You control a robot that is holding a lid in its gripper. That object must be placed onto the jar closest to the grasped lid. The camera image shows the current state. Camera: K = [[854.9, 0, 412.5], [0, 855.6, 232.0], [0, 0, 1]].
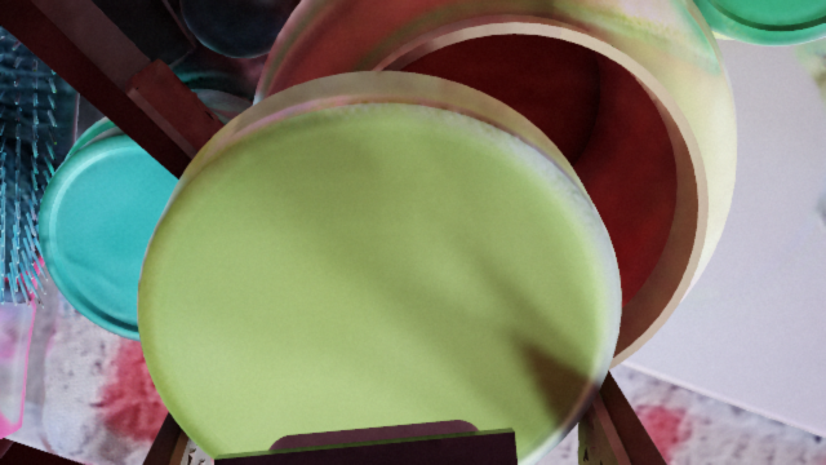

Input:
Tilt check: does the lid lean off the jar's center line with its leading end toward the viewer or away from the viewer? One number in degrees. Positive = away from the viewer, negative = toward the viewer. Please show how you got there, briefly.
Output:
If it were straight, the lid would be seen about 24° from end-on
It's seen about 30° from end-on
Its back end leans 30 - 24 = 6° away from the viewer, so its leading end points toward the viewer
Answer: -6
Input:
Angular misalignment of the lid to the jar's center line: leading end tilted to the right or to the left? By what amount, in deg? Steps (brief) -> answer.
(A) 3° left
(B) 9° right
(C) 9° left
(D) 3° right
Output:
Leading end at x=381, y=288
10 mm back along its center line: x=382, y=316
If it were straight, that would be at x=378, y=311
The difference has a component of 2.8 px to the right
At about 5.58 px/mm, that's 2.8 / 5.58 = 0.5 mm
Its back end leans asin(0.5 / 10) = 3° that way, so its leading end points to the left
Answer: A
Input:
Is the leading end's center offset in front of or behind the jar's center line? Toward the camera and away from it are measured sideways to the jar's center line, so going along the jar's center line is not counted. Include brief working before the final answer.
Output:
Leading end at x=381, y=288, jar at x=507, y=226
Gap along the axis ≈ 10.0 mm
Pushed straight on, it lands at x=383, y=268
Its miss has a component of 33.9 px away from the viewer
Scale that way ≈ 4.69 px/mm
Offset = 33.9 / 4.69 = 7.2 mm
Answer: Behind
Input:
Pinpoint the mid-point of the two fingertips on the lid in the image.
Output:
x=394, y=436
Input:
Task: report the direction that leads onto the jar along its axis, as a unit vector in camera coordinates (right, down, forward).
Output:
[0.01, -0.35, 0.94]
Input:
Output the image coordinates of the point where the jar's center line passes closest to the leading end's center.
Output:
x=513, y=244
